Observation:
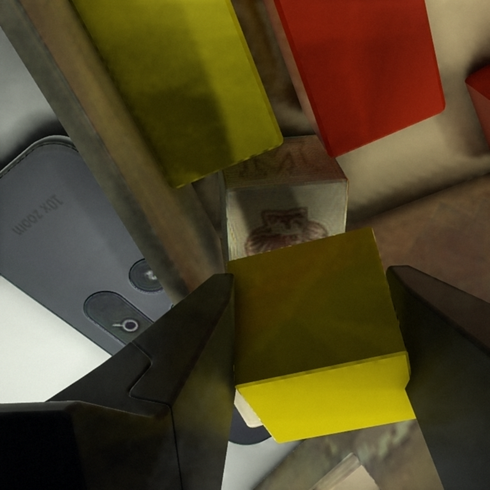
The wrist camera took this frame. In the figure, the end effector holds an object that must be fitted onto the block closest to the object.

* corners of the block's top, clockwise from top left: (224, 189), (350, 178), (342, 277), (230, 288)

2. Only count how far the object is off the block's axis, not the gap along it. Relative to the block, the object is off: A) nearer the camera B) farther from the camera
A
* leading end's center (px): (311, 283)
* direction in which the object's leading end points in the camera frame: [-0.07, -0.77, 0.63]
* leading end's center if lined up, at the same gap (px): (306, 293)

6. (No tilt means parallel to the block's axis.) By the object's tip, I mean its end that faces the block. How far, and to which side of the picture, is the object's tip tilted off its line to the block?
7° to the right
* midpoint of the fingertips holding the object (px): (299, 295)

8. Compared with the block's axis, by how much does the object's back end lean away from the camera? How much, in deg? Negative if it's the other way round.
15

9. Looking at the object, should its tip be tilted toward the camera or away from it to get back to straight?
away
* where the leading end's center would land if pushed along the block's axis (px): (292, 227)
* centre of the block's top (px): (287, 236)
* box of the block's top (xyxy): [224, 178, 350, 288]

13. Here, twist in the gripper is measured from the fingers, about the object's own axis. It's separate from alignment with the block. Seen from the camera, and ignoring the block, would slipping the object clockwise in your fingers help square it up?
Yes

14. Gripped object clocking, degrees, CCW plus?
+14°

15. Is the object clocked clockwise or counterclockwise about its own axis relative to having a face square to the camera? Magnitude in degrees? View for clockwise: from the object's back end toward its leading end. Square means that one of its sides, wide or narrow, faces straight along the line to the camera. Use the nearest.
counterclockwise, 6°

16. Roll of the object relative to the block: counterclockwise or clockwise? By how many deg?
counterclockwise, 17°

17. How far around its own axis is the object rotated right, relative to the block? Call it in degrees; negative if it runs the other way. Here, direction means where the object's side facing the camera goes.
-17
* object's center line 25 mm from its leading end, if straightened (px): (342, 370)
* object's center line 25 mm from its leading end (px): (331, 393)
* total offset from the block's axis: 2.9 mm
